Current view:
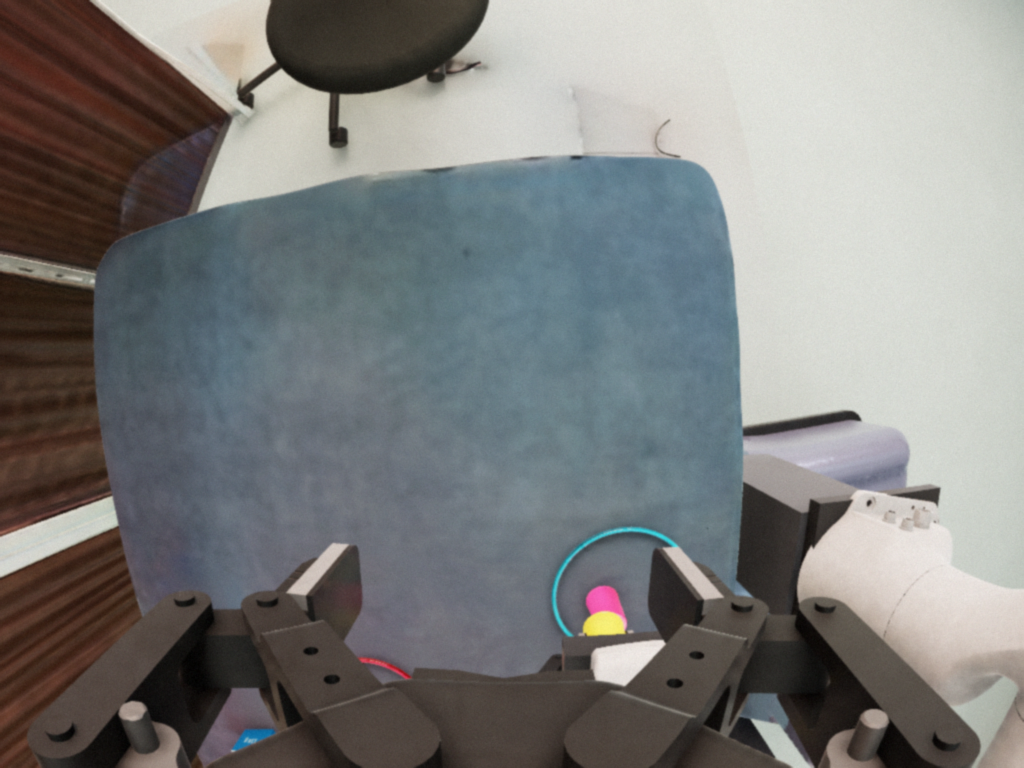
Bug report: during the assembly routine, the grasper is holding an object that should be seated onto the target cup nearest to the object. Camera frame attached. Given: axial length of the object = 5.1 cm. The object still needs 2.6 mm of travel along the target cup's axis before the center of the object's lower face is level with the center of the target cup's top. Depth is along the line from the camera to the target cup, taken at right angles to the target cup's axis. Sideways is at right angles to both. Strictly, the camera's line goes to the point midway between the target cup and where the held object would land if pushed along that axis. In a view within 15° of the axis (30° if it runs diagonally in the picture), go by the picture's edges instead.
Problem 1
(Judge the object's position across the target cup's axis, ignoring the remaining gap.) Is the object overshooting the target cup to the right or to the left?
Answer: left
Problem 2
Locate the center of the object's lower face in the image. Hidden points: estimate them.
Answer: [603, 628]
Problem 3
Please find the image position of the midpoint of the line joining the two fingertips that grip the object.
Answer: [605, 644]
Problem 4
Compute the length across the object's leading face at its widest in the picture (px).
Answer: 41 px
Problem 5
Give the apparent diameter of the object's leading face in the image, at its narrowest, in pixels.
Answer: 33 px
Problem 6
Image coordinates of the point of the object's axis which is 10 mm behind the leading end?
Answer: [604, 634]
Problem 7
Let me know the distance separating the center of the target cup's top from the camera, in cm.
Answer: 47.9 cm
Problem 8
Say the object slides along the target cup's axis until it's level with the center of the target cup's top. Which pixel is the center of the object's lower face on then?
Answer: [602, 627]
